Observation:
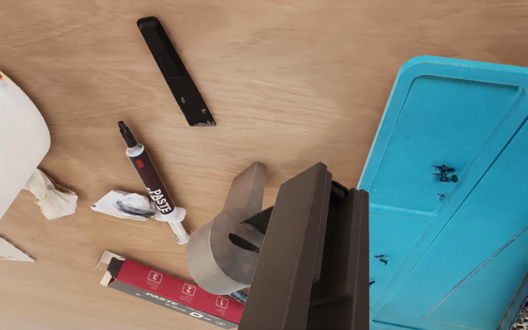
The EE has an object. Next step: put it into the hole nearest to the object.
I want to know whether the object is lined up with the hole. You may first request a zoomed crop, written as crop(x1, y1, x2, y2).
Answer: crop(180, 180, 280, 280)
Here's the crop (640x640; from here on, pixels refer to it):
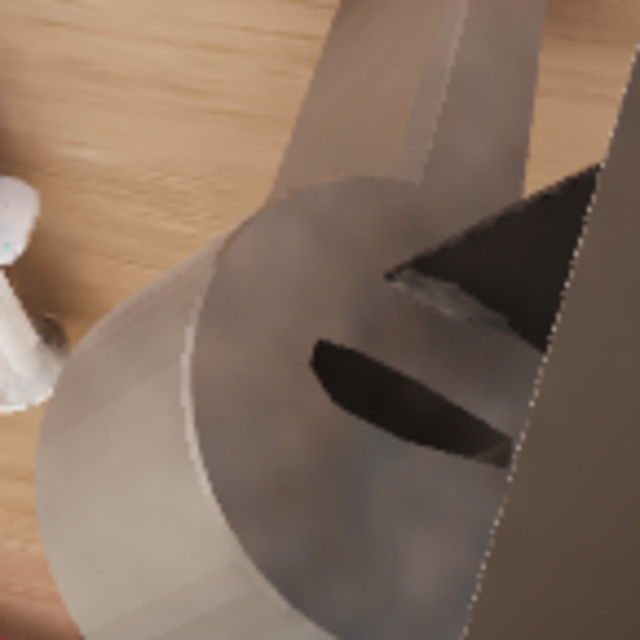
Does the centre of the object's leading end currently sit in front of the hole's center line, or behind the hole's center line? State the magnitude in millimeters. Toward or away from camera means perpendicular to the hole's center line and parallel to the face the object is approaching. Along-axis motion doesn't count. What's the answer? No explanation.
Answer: behind, 5.1 mm
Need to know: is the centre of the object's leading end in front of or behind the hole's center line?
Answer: behind
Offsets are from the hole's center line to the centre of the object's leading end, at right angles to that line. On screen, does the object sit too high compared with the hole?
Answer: Yes
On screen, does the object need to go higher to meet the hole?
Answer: No
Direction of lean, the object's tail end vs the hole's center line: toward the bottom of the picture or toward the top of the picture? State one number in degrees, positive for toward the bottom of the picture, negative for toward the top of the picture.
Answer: 3
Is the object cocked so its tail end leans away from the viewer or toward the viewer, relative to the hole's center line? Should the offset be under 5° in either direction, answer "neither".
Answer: neither
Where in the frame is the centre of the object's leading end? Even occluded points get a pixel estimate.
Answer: (459, 319)
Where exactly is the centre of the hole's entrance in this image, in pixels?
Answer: (412, 411)
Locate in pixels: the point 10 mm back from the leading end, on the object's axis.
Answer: (534, 284)
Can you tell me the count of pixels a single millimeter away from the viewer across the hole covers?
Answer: 10.9
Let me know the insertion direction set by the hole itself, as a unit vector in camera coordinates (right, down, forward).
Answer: [-0.57, 0.43, 0.70]
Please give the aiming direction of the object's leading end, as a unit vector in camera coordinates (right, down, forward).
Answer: [-0.56, 0.38, 0.74]
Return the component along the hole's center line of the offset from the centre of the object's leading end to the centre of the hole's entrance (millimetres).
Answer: 3.5 mm
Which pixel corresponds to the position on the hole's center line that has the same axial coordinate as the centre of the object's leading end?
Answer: (438, 397)
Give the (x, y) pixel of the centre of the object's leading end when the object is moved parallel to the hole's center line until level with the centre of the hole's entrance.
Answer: (433, 334)
